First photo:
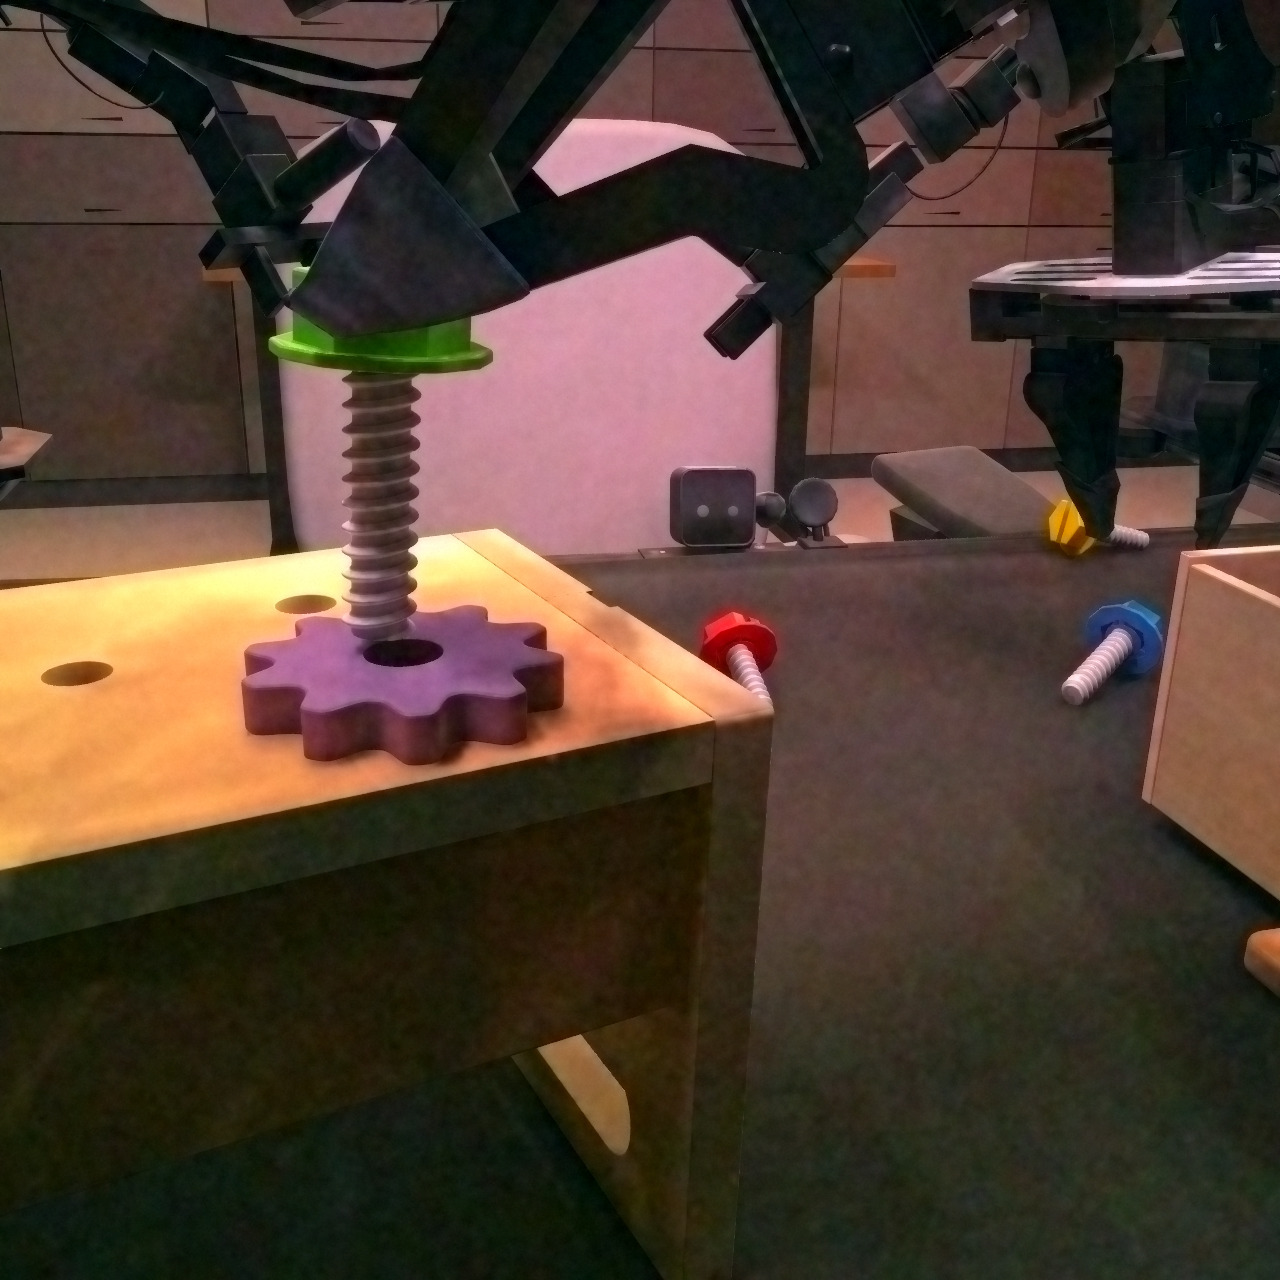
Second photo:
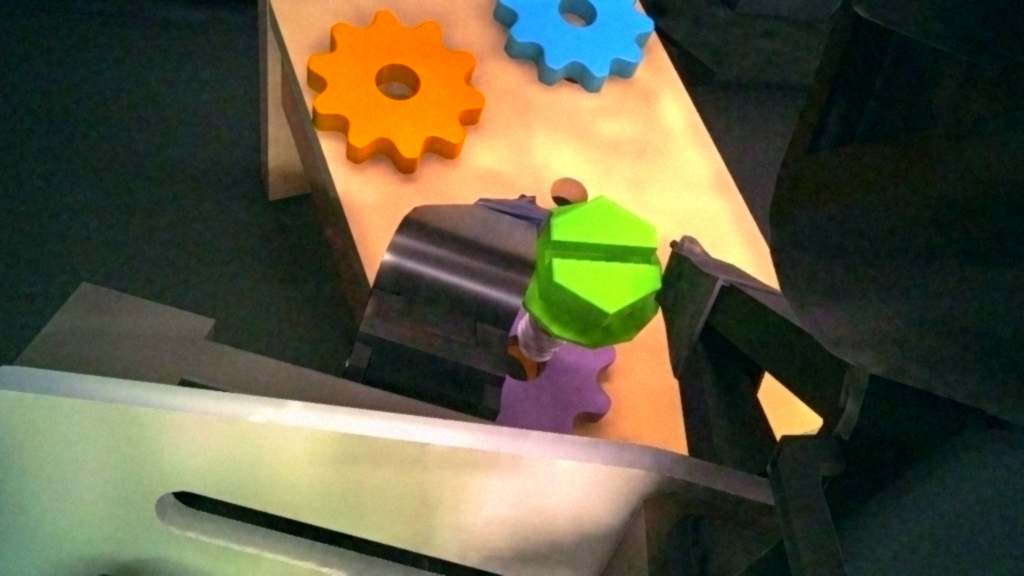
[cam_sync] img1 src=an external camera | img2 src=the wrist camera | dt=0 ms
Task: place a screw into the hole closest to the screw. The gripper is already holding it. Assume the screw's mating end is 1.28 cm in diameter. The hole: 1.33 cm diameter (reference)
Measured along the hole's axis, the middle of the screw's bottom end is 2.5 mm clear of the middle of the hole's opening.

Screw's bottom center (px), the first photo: (382, 631)
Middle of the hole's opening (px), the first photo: (403, 652)
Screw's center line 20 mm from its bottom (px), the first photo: (384, 517)
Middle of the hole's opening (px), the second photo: (522, 357)
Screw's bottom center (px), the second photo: (537, 342)
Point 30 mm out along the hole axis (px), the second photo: (550, 312)
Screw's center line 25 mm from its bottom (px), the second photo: (563, 310)
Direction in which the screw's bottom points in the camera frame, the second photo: [-0.23, 0.36, 0.90]
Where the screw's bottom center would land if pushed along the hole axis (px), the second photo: (534, 346)
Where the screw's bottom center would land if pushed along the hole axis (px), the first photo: (383, 645)
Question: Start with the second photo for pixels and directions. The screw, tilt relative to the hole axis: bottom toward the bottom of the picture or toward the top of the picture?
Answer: Up
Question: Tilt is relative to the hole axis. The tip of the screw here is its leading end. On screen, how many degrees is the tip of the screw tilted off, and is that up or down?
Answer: 4°, up
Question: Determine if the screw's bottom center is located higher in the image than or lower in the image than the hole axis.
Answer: Higher
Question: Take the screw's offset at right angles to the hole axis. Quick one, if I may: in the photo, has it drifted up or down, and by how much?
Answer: Up, 3.6 mm
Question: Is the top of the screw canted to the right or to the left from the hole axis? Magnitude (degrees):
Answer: Right, 1°
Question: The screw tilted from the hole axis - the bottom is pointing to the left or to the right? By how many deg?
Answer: Left, 1°
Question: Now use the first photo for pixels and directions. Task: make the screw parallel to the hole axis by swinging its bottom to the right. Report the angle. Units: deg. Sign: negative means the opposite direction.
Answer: 4
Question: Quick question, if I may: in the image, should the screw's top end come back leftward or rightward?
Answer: It should come back 4° leftward.
